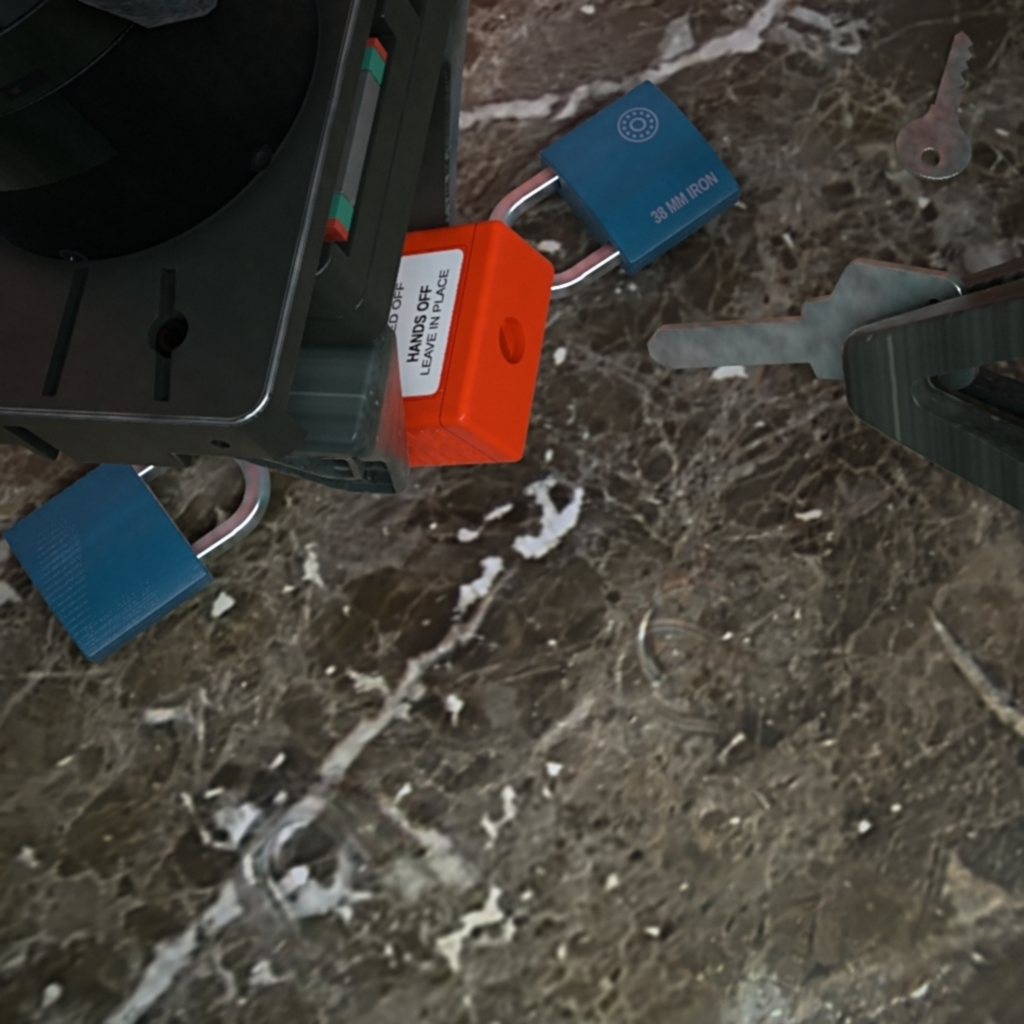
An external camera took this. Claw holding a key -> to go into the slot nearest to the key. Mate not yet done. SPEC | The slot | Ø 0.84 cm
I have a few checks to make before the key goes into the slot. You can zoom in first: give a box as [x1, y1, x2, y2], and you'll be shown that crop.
[410, 190, 800, 580]
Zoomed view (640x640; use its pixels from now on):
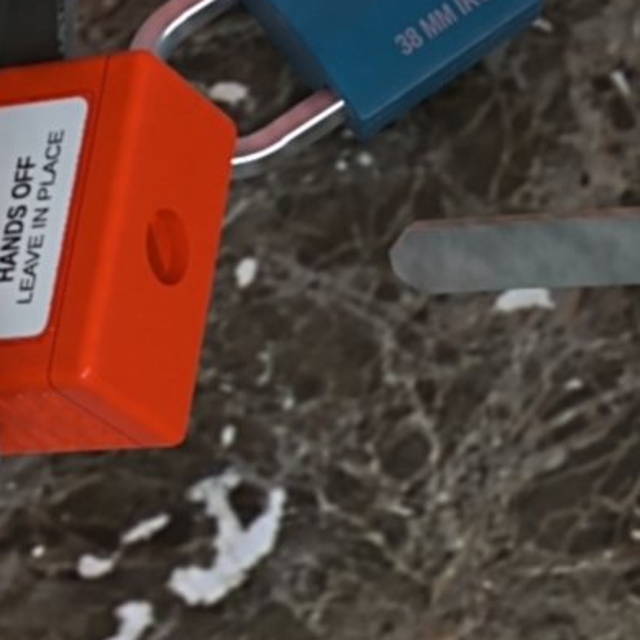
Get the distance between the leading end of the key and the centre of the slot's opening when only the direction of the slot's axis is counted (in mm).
28.6
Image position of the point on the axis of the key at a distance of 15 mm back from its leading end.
(525, 251)
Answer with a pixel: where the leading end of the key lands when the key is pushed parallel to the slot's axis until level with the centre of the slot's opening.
(162, 280)
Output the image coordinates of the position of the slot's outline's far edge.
(189, 245)
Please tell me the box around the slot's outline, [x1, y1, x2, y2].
[146, 208, 189, 286]
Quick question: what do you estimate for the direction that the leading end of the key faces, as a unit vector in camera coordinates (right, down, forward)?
[-0.80, -0.01, 0.60]
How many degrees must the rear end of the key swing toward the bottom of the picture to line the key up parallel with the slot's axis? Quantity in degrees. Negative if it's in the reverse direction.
-1.5
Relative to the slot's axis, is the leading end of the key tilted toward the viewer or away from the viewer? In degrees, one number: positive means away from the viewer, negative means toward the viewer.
+2.9
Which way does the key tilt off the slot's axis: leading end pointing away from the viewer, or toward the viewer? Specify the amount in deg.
2.9 degrees away
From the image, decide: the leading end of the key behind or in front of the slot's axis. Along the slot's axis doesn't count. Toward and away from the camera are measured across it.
in front
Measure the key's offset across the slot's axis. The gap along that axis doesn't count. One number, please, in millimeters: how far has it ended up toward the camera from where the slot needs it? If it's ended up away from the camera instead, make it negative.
+1.7 mm
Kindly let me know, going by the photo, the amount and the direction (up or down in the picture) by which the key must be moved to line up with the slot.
Up, 3.4 mm
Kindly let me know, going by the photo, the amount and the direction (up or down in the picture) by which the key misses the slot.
Down, 3.4 mm
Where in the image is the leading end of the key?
(395, 259)
